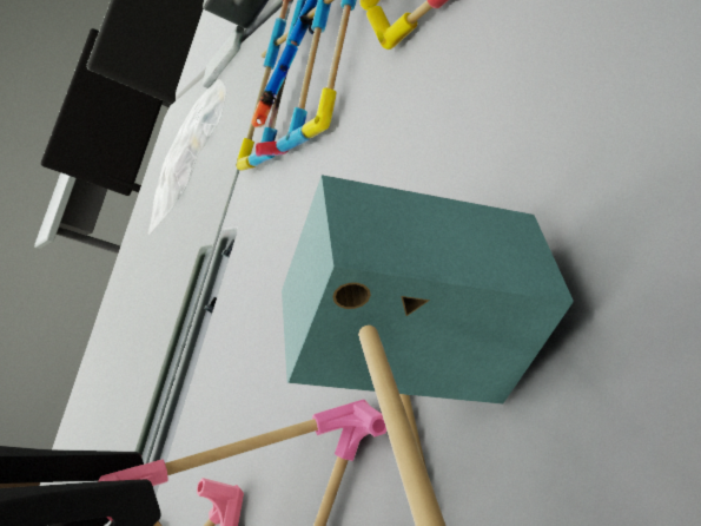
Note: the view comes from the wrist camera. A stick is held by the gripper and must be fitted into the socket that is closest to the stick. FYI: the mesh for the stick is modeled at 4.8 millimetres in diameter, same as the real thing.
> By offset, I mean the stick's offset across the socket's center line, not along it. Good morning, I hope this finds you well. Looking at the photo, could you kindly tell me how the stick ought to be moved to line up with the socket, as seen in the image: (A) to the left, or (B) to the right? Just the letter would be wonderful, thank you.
A

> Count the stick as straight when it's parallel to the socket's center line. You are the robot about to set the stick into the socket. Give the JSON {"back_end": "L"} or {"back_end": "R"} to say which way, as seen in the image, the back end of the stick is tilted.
{"back_end": "R"}

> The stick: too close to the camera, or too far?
Too close

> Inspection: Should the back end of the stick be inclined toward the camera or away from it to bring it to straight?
The back end should be inclined 20.5° away from the camera.
